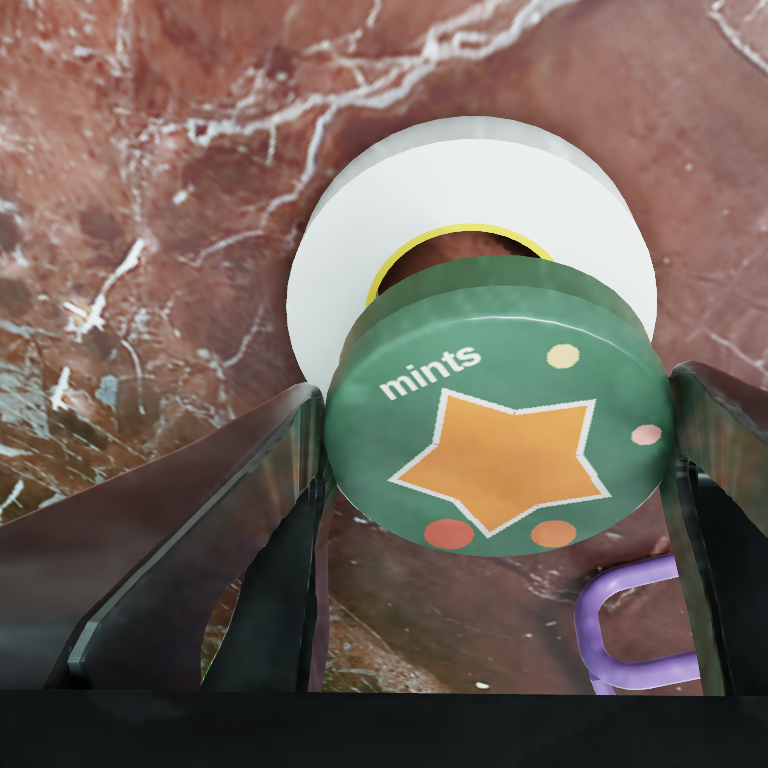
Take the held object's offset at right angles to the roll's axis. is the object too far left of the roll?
no
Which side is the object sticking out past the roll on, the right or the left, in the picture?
right
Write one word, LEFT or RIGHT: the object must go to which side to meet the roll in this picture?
LEFT
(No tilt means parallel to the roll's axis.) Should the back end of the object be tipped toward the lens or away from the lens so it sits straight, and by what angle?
Toward the lens, 11°
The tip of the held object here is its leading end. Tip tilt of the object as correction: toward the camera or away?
As correction, the tip should be tilted 11° away from the camera.
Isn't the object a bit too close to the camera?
Yes
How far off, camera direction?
12 mm too close to the camera.
